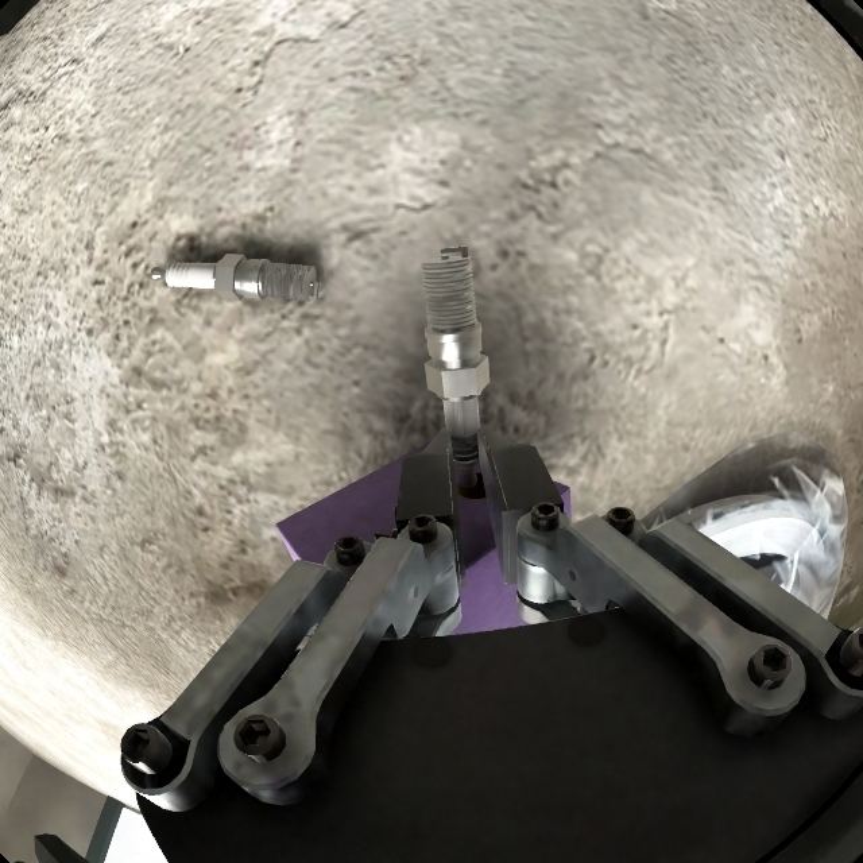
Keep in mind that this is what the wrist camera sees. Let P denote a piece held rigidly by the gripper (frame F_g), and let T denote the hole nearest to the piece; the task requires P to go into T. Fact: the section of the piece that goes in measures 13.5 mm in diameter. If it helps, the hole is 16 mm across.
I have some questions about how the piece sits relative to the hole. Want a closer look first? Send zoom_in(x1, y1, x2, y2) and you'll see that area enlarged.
zoom_in(370, 330, 590, 550)
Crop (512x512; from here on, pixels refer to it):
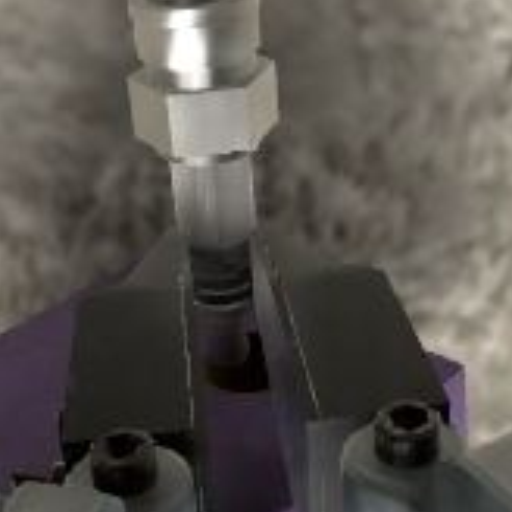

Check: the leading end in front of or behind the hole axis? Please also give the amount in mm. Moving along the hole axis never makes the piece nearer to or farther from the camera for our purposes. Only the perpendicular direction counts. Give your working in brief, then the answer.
Leading end at (228, 355), hole at (256, 360)
Gap along the axis ≈ 1.4 mm
Pushed straight in, it lands at (230, 364)
Its miss has a component of 1.7 px away from the viewer
Scale that way ≈ 3.7 px/mm
Offset = 1.7 / 3.7 = 0.5 mm
Final answer: behind, 0.5 mm

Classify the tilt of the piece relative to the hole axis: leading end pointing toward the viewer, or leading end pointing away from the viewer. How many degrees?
away, 5 degrees

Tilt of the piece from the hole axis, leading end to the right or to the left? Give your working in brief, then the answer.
Leading end at (228, 355)
50 mm back along its center line: (196, 22)
If it were straight, that would be at (158, 19)
The difference has a component of 36.8 px to the right
At about 8.09 px/mm, that's 36.8 / 8.09 = 4.5 mm
Its rear end leans asin(4.5 / 50) = 5° that way, so its leading end points to the left
Final answer: left
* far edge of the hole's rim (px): (250, 332)
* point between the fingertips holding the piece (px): (215, 237)
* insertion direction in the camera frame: [0.21, 0.89, 0.41]
